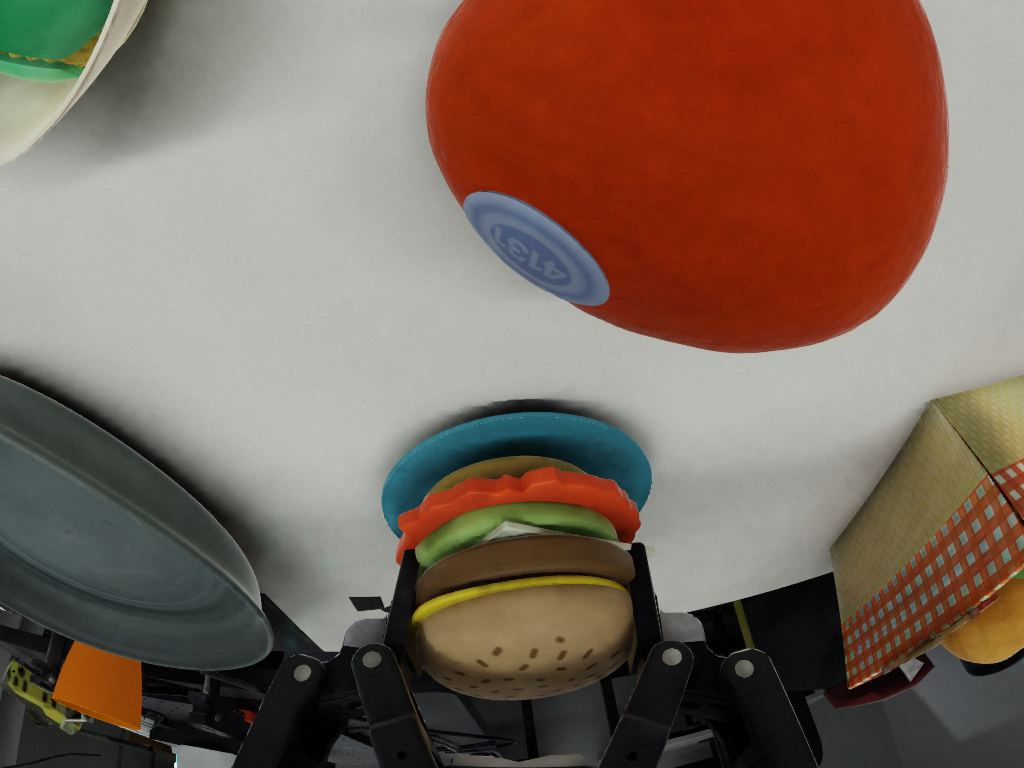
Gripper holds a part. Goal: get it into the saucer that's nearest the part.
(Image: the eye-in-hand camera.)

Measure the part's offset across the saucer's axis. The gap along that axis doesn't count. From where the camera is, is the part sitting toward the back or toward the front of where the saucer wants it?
front

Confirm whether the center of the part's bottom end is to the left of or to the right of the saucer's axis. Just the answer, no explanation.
Left

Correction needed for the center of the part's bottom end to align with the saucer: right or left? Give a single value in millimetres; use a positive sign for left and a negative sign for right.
-4
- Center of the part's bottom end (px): [510, 504]
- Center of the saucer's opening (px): [521, 507]
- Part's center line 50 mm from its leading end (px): [527, 642]
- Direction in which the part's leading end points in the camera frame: [-0.10, -0.69, 0.72]
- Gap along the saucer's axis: 3 mm
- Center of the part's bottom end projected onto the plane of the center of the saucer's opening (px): [509, 497]
